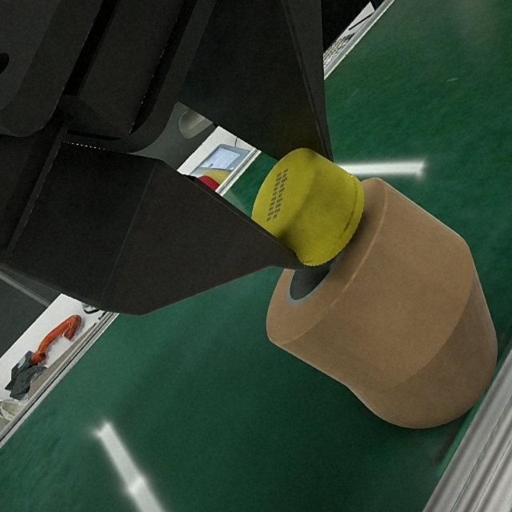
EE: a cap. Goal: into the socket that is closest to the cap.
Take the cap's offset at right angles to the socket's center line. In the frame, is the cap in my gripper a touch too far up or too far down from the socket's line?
up
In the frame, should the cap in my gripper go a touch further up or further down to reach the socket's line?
down
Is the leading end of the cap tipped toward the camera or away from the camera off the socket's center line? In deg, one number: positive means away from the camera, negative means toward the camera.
+18
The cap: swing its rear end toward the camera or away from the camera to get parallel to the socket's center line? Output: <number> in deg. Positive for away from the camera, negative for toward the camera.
+18
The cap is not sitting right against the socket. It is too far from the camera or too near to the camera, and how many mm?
Too near to the camera, by 8 mm.
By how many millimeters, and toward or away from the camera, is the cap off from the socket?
8 mm toward the camera.
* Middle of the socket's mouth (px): (317, 257)
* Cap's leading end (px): (326, 219)
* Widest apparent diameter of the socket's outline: 98 px
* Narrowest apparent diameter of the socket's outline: 31 px
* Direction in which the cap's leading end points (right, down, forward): [0.82, 0.35, 0.45]
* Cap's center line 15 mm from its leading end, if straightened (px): (287, 194)
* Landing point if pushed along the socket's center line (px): (344, 232)
